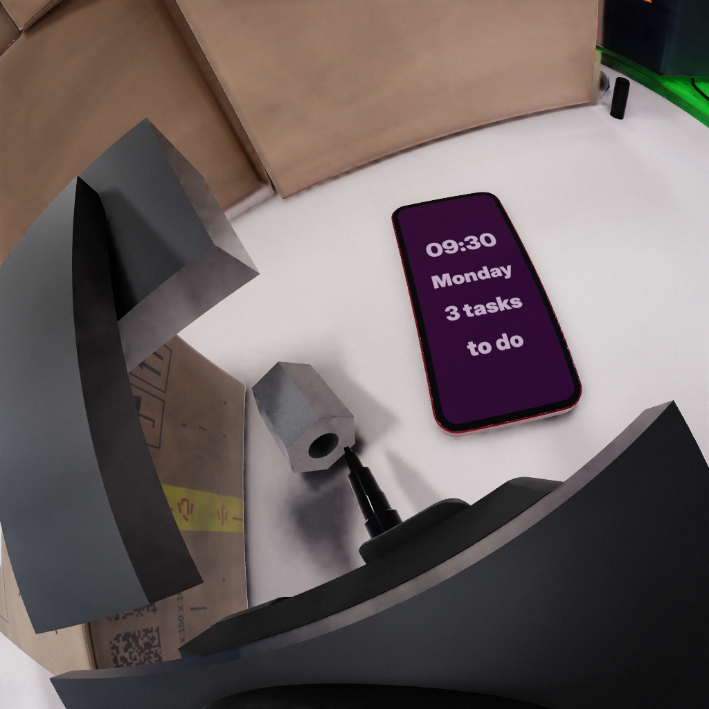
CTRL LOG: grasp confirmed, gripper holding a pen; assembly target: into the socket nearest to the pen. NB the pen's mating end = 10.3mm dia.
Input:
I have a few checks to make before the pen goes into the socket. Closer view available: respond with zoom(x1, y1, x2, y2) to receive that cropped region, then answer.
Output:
zoom(280, 380, 420, 520)
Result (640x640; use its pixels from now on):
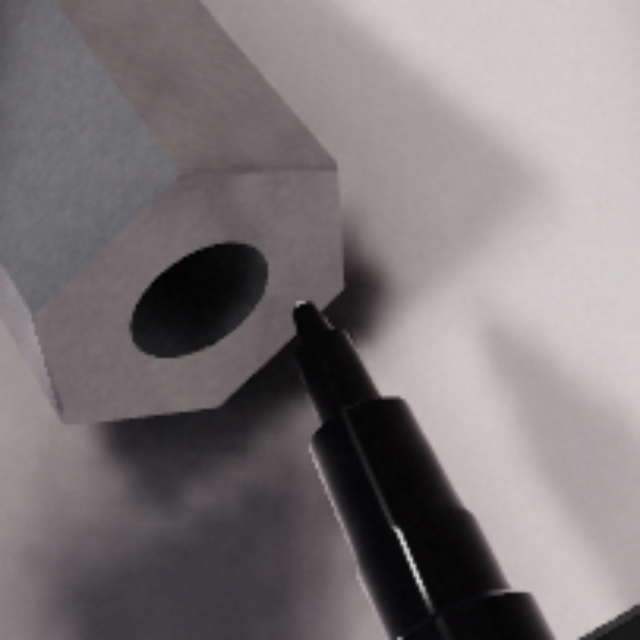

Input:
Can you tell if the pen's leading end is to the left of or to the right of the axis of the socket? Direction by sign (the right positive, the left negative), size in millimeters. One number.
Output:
+7.6

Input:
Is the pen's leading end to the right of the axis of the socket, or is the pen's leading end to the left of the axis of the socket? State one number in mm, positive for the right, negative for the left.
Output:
+7.6

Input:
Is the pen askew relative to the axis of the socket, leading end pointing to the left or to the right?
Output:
Right

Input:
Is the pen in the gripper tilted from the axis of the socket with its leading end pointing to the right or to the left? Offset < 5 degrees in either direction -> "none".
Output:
Right

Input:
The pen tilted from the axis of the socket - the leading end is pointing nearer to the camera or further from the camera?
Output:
Nearer

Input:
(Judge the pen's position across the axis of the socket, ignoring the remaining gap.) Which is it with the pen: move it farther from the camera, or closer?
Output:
Move it closer to the camera, 5.6 mm.
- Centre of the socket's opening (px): (200, 301)
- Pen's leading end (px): (299, 300)
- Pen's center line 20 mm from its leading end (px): (381, 473)
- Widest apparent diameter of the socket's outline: 156 px
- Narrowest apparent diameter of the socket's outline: 90 px
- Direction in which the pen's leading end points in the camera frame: [-0.38, -0.63, 0.68]
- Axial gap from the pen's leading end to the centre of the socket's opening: 2.9 mm
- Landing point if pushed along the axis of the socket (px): (284, 281)
